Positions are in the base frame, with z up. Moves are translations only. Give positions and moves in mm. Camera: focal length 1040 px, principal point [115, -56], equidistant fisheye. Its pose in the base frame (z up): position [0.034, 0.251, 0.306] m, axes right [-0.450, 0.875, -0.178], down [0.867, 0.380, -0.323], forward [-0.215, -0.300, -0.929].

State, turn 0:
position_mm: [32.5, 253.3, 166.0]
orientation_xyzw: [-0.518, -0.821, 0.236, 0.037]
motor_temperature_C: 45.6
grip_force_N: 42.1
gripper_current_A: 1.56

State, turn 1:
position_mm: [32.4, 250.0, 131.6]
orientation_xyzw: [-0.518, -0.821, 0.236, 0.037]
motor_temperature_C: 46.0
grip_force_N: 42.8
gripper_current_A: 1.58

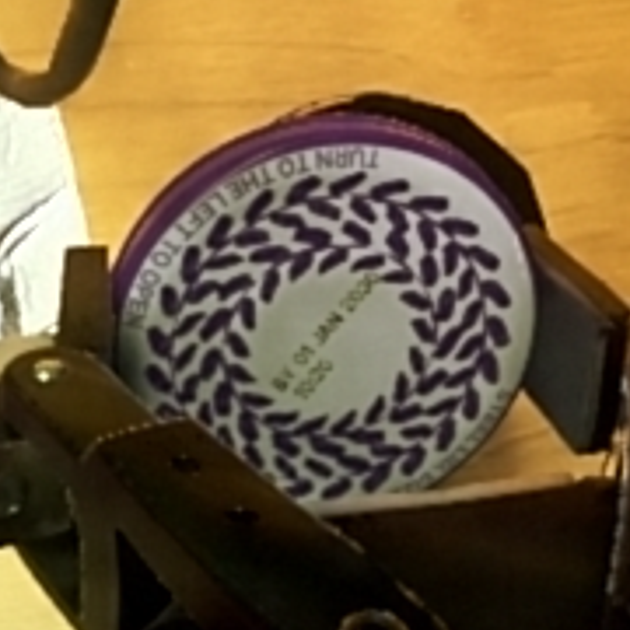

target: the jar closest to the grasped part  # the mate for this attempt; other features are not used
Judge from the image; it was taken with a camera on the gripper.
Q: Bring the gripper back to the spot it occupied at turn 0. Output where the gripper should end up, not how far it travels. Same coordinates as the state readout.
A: [32.5, 253.3, 166.0]
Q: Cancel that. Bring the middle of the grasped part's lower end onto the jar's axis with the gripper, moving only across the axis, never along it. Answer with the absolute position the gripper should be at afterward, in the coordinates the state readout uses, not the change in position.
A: [20.1, 255.6, 131.6]
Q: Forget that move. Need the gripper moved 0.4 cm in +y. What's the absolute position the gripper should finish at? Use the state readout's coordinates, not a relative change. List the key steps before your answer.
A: Now at [32.4, 250.0, 131.6]
Move by [0.0, 4.0, 0.0]
x: 32.4 + 0.0 = 32.4
y: 250.0 + 4.0 = 254.0
z: 131.6 + 0.0 = 131.6
So: [32.4, 254.0, 131.6]
